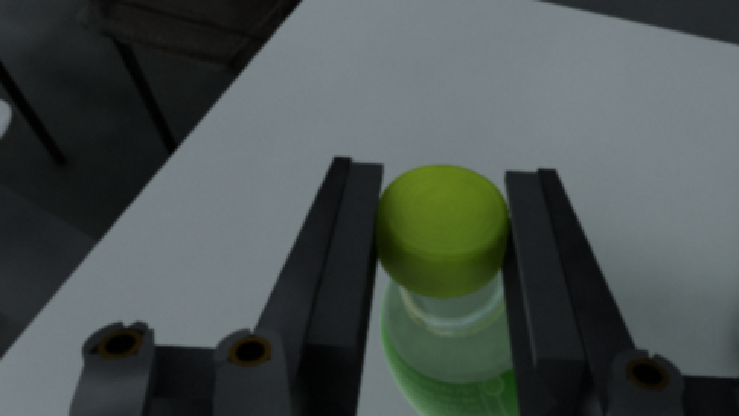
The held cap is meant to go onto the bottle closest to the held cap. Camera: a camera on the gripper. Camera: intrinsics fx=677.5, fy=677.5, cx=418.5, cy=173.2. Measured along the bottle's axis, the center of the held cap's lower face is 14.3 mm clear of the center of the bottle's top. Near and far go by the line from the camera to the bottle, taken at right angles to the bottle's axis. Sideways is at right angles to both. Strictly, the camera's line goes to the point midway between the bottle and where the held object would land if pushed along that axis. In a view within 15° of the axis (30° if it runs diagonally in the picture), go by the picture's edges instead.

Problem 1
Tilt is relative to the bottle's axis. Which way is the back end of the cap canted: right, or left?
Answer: It's canted right.
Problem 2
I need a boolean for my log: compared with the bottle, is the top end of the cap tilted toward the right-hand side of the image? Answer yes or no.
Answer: yes
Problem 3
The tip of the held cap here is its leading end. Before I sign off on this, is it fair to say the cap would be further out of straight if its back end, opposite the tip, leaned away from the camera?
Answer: Yes
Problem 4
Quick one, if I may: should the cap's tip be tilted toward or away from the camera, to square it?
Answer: Away
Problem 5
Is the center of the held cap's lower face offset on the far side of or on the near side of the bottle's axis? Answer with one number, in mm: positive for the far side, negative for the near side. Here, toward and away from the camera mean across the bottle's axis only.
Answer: -5
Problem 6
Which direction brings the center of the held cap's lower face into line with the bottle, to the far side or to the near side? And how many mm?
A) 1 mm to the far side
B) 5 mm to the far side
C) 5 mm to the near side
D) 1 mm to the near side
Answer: B
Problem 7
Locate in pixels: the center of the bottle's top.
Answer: [443, 254]
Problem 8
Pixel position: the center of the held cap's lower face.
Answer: [440, 244]
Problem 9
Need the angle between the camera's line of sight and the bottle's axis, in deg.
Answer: 29°
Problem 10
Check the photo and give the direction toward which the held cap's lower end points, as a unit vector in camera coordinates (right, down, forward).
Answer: [-0.03, 0.71, 0.70]
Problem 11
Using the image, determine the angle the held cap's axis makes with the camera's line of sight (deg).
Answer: 39°
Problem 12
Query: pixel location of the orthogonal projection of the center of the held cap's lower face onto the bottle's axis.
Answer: [432, 228]
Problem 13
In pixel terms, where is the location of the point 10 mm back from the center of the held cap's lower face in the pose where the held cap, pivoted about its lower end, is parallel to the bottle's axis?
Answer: [431, 223]
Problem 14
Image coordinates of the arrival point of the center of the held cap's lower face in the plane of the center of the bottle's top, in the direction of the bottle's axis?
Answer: [452, 270]
